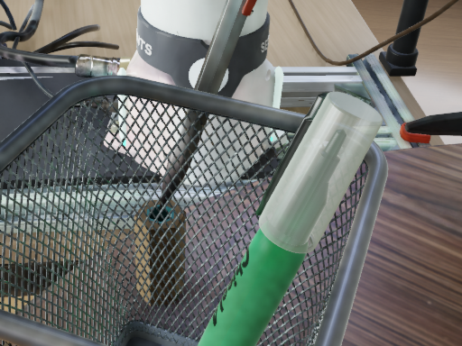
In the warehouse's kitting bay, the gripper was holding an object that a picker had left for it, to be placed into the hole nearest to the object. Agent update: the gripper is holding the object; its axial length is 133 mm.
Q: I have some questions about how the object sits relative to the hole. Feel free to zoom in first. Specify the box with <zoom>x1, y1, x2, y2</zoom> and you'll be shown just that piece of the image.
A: <zoom>100, 160, 200, 260</zoom>
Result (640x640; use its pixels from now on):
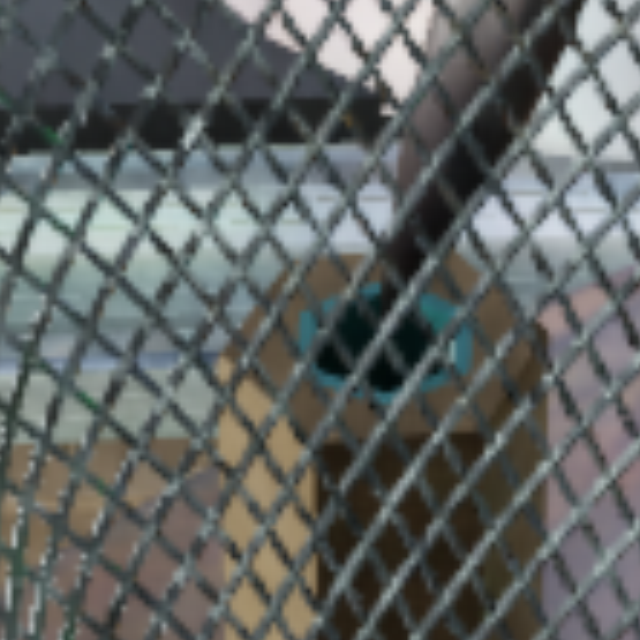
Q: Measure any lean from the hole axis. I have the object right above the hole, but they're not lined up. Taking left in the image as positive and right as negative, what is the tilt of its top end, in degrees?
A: -18°
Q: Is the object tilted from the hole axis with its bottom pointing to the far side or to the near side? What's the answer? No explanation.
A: near side
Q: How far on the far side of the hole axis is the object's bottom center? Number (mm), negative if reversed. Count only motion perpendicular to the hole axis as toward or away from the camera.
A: 0
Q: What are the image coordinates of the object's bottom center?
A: (388,323)
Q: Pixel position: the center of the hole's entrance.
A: (384,341)
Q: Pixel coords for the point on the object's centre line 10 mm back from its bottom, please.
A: (439,189)
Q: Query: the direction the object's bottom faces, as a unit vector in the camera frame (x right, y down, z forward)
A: [-0.35, 0.83, 0.44]
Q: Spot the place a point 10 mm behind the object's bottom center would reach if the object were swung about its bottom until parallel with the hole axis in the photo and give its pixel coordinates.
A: (388,195)
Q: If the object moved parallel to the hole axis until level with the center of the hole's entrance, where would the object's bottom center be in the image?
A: (389,345)
